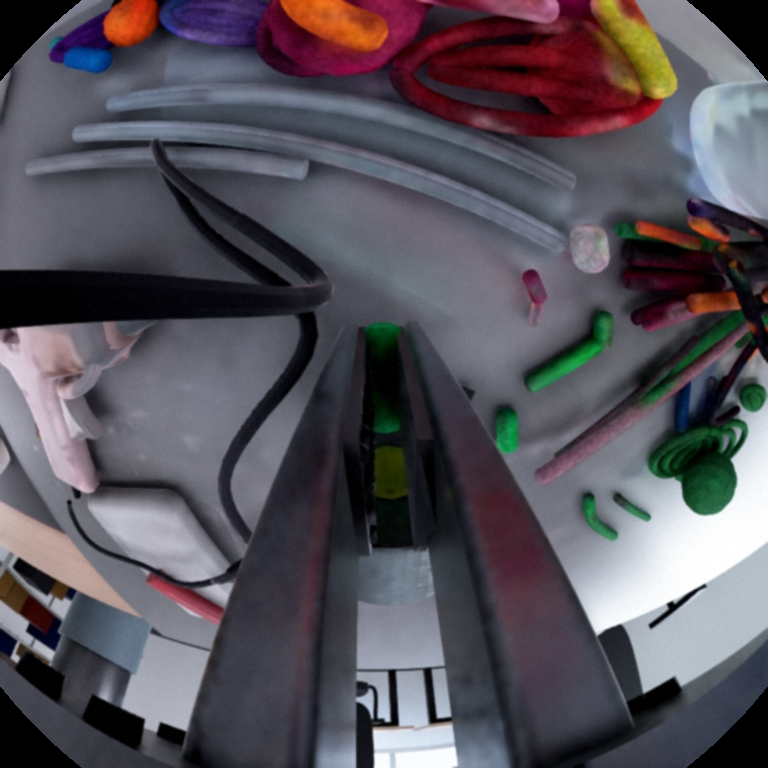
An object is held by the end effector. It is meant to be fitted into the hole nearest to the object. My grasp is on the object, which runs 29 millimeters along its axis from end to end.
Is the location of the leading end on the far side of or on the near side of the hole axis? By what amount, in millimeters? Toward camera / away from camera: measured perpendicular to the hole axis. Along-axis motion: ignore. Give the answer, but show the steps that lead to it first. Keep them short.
Leading end at (385, 427), hole at (388, 470)
Gap along the axis ≈ 6.7 mm
Pushed straight in, it lands at (386, 446)
Its miss has a component of 24.3 px to the far side
Scale that way ≈ 2.37 px/mm
Offset = 24.3 / 2.37 = 10.3 mm
=> 10.3 mm to the far side
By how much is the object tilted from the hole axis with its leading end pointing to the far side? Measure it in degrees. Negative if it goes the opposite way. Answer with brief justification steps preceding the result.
Leading end at (385, 427)
20 mm back along its center line: (383, 358)
If it were straight, that would be at (385, 360)
The difference has a component of 2.5 px to the far side
At about 1.66 px/mm, that's 2.5 / 1.66 = 1.5 mm
Its back end leans asin(1.5 / 20) = 4° that way, so its leading end points to the near side
=> -4
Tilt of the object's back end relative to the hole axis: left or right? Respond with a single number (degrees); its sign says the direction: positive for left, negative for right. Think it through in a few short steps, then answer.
Leading end at (385, 427)
20 mm back along its center line: (383, 358)
If it were straight, that would be at (385, 360)
The difference has a component of 2.2 px left
At about 4.03 px/mm, that's 2.2 / 4.03 = 0.5 mm
Its back end leans asin(0.5 / 20) = 1° that way, so its leading end points right
=> 1
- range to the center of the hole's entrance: 8.9 cm
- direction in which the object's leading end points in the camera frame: [0.04, 0.91, 0.41]
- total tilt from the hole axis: 5°
